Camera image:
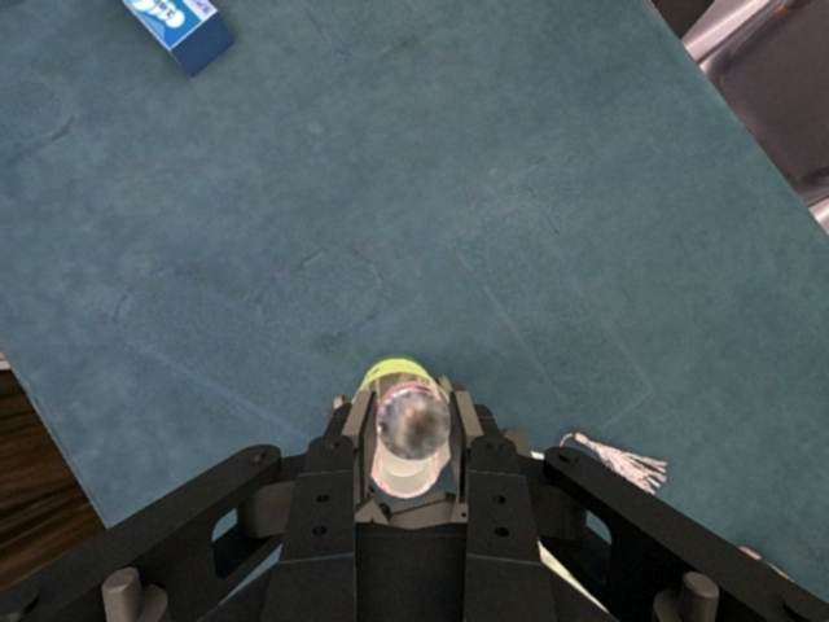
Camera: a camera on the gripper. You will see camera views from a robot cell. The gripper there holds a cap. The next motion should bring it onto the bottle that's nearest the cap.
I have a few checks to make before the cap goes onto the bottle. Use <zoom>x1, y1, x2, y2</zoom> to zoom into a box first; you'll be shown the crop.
<zoom>320, 260, 580, 520</zoom>
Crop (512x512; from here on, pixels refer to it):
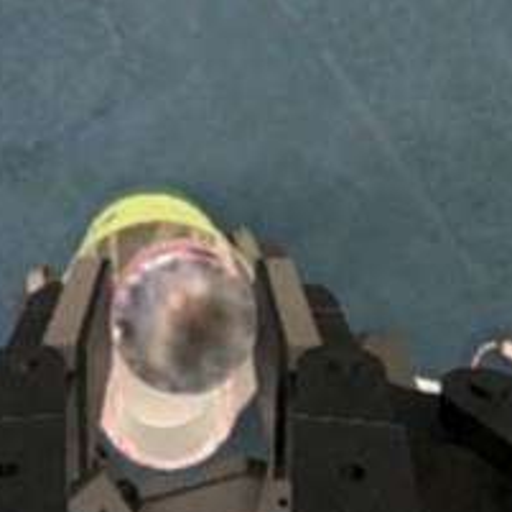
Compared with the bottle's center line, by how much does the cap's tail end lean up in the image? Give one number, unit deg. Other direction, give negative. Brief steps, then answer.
Leading end at [182, 310]
10 mm back along its center line: [181, 324]
If it were straight, that would be at [182, 321]
The difference has a component of 3.8 px down in the image
At about 5.55 px/mm, that's 3.8 / 5.55 = 0.7 mm
Its tail end leans asin(0.7 / 10) = 4° that way, so its leading end points up in the image
Answer: -4
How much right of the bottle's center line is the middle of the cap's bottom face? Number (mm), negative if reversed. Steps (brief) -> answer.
Leading end at [182, 310], bottle at [168, 406]
Gap along the axis ≈ 10.6 mm
Pushed straight on, it lands at [182, 301]
Its miss has a component of 13.7 px right
Scale that way ≈ 4.79 px/mm
Offset = 13.7 / 4.79 = 2.9 mm
Answer: 2.9
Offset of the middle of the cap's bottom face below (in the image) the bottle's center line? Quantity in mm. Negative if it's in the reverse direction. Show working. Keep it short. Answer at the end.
Leading end at [182, 310], bottle at [168, 406]
Gap along the axis ≈ 10.6 mm
Pushed straight on, it lands at [182, 301]
Its miss has a component of 104.8 px up in the image
Scale that way ≈ 4.91 px/mm
Offset = 104.8 / 4.91 = 21.3 mm
Answer: -21.3
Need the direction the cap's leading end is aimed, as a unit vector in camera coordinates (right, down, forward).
[0.01, 0.00, 1.00]
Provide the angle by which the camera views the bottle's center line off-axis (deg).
17°
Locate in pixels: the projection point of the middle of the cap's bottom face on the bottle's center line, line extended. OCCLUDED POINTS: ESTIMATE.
[167, 422]
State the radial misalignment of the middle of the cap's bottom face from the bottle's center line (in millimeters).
21.5 mm
